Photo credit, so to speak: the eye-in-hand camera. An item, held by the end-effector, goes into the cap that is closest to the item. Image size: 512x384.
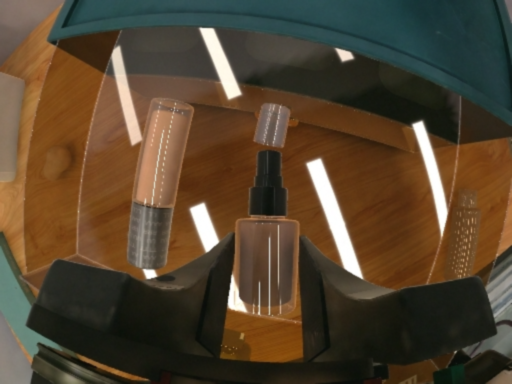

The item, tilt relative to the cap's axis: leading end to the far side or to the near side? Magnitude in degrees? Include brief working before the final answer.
If it were straight, the item would be seen about 85° from end-on
It's seen about 75° from end-on
Its back end leans 85 - 75 = 10° to the near side, so its leading end points to the far side
Final answer: Far side, 10°
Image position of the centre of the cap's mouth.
(268, 143)
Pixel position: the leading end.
(269, 152)
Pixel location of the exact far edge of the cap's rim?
(268, 145)
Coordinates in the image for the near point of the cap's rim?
(268, 141)
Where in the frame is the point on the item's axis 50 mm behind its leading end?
(267, 237)
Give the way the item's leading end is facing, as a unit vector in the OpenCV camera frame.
[0.03, -0.99, 0.11]
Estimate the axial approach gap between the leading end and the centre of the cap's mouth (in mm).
6.2 mm
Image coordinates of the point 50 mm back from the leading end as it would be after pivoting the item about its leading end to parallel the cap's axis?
(252, 233)
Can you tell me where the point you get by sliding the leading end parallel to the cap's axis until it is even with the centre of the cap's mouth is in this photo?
(271, 142)
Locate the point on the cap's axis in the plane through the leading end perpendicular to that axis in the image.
(266, 153)
